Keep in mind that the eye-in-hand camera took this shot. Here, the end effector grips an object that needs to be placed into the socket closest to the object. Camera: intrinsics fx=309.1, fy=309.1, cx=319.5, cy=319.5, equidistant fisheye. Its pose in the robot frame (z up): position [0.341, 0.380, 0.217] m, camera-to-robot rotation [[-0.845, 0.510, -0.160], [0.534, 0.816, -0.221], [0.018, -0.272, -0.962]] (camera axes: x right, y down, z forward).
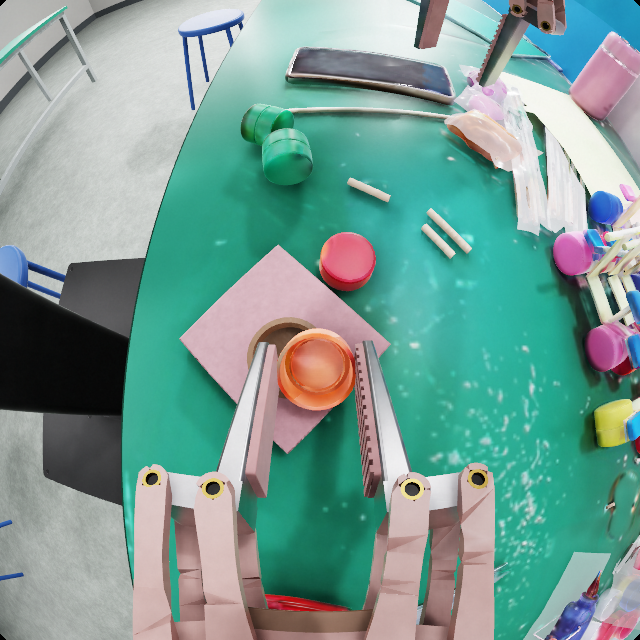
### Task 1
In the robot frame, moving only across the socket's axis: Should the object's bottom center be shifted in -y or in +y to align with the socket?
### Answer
-y
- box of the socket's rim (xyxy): [252, 322, 323, 392]
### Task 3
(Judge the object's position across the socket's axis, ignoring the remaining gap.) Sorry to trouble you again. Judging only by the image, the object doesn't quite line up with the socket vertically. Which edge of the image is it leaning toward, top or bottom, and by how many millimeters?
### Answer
Bottom, 4.2 mm
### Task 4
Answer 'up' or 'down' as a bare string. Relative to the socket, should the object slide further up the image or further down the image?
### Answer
up
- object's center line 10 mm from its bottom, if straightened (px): (317, 360)
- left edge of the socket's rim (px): (252, 356)
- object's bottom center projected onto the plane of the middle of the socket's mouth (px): (317, 365)
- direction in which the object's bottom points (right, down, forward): [0.00, -0.10, 1.00]
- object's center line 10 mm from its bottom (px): (317, 369)
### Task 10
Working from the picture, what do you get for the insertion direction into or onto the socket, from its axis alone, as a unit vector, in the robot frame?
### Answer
[0.00, 0.00, -1.00]
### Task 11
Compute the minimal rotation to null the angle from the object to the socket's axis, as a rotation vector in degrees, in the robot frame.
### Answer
[18, -12, 0]
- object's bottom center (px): (317, 363)
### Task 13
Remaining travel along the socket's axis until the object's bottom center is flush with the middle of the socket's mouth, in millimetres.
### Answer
Hard to tell from nearly end-on: about 0 to 10 mm. A side view would help.
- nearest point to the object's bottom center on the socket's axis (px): (286, 354)
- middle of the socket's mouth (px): (287, 356)
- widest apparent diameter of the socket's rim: 71 px
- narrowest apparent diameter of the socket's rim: 69 px
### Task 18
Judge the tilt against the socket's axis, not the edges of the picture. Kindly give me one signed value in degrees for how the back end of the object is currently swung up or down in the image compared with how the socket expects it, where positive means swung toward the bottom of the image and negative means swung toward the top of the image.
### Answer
+21°
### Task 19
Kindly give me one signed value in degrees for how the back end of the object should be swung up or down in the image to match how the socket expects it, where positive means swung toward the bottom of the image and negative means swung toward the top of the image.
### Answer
-21°
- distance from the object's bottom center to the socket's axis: 14.7 mm
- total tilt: 21°
